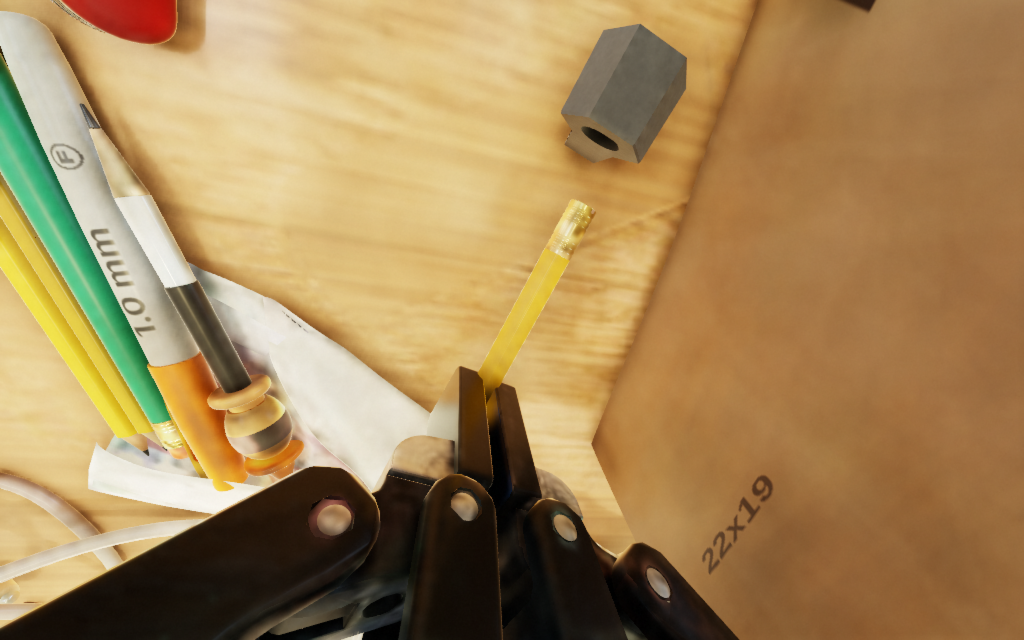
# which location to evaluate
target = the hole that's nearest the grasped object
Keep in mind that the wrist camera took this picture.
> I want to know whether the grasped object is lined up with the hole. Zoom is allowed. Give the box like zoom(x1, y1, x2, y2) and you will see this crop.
zoom(490, 0, 780, 290)
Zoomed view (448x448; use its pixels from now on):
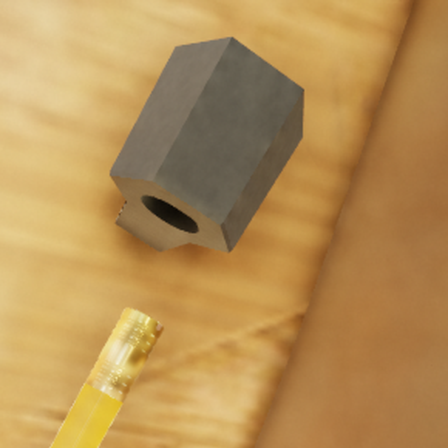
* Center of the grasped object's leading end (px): [145, 319]
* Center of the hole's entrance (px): [170, 215]
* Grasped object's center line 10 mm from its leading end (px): [114, 375]
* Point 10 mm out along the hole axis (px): [135, 276]
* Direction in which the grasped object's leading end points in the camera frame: [0.47, -0.86, -0.20]
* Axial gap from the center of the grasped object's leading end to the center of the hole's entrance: 14.8 mm
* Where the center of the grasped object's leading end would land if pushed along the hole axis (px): [198, 229]
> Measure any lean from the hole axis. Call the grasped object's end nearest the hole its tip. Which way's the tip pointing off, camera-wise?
Away from the camera.
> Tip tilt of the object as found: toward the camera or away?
As found, the tip is tilted 6° away from the camera.
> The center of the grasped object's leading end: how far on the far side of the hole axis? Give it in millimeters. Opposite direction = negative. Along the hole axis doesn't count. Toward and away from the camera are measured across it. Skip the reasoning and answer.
-0.9
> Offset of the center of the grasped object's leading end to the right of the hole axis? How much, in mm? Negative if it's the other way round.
4.9
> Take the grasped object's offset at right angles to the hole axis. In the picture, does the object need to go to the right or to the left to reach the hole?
It needs to go to the left.
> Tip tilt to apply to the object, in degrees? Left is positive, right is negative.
-2°
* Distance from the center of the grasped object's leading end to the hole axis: 5.0 mm
